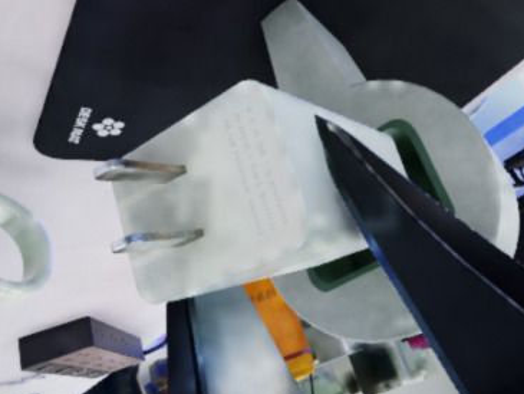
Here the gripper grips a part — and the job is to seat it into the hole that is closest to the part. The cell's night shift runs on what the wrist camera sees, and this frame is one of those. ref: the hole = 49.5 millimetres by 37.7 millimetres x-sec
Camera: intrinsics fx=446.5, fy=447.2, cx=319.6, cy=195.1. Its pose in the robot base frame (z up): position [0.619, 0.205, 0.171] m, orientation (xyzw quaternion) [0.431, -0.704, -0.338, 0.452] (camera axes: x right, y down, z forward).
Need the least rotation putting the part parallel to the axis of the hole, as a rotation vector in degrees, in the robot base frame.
[-3, 8, -2]
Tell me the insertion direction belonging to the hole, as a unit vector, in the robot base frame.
[-0.95, -0.32, 0.00]
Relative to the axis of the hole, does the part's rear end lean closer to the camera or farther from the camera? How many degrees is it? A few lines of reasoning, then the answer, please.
Leading end at [346, 201]
50 mm back along its center line: [249, 199]
If it were straight, that would be at [244, 168]
The difference has a component of 12.6 px closer to the camera
At about 3.5 px/mm, that's 12.6 / 3.5 = 3.6 mm
Its rear end leans asin(3.6 / 50) = 4° that way, so its leading end points farther from the camera
Answer: 4 degrees closer
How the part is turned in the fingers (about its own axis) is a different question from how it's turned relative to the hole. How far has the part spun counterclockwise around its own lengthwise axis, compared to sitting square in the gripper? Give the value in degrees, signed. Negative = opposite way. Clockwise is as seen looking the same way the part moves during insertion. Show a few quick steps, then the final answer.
Across its leading end, its midline runs from [330, 155] to [363, 249]
Square in the fingers, that would run from [323, 159] to [370, 246]
So it's rolled about 10° clockwise
Answer: -10
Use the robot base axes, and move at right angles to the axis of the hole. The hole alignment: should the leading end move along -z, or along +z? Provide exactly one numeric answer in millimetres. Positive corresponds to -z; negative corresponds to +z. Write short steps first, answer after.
Move down in the image ≈ -0.1 mm, along [-0.22, 0.66, 0.71]
Move farther from the camera ≈ -0.4 mm, along [-0.23, 0.68, -0.70]
z: -0.1 × 0.71 + -0.4 × -0.7 = 0.2 mm
Answer: -0.2
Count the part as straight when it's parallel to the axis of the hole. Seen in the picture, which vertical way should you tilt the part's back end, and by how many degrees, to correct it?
Up, 7°
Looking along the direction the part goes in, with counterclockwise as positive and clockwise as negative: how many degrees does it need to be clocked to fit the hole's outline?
7°
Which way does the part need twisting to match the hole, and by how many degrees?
Counterclockwise, 7°
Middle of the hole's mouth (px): [360, 205]
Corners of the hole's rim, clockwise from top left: [285, 192], [401, 120], [452, 222], [320, 288]
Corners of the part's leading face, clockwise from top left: [277, 181], [390, 126], [428, 225], [306, 270]
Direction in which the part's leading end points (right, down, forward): [0.47, 0.02, 0.88]
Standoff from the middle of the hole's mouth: 9.4 mm
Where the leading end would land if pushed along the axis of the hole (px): [358, 205]
